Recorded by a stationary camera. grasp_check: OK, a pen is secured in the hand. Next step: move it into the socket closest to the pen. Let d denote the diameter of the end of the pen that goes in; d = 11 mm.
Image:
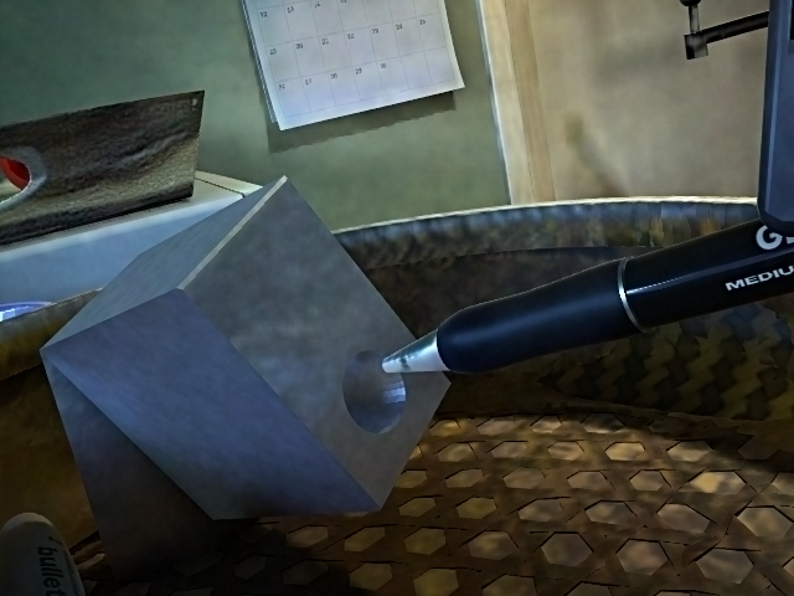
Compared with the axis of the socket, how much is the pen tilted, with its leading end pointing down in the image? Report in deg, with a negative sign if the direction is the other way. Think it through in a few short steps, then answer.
Leading end at (387, 365)
50 mm back along its center line: (652, 290)
If it were straight, that would be at (639, 306)
The difference has a component of 13.5 px up in the image
At about 7.34 px/mm, that's 13.5 / 7.34 = 1.8 mm
Its tail end leans asin(1.8 / 50) = 2° that way, so its leading end points down in the image
=> 2
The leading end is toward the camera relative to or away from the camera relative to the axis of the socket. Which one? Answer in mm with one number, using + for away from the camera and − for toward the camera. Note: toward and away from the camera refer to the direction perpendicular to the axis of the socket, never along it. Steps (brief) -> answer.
Leading end at (387, 365), socket at (375, 391)
Gap along the axis ≈ 9.9 mm
Pushed straight in, it lands at (350, 374)
Its miss has a component of 20.1 px toward the camera
Scale that way ≈ 3.96 px/mm
Offset = 20.1 / 3.96 = 5.1 mm
=> -5.1
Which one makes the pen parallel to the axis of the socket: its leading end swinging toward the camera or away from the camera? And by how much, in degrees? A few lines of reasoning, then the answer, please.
Leading end at (387, 365)
50 mm back along its center line: (652, 290)
If it were straight, that would be at (639, 306)
The difference has a component of 17.9 px away from the camera
At about 3.54 px/mm, that's 17.9 / 3.54 = 5.1 mm
Its tail end leans asin(5.1 / 50) = 6° that way, so its leading end points toward the camera
=> 6° away
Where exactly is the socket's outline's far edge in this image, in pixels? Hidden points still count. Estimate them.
(404, 384)
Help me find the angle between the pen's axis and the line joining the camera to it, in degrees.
50
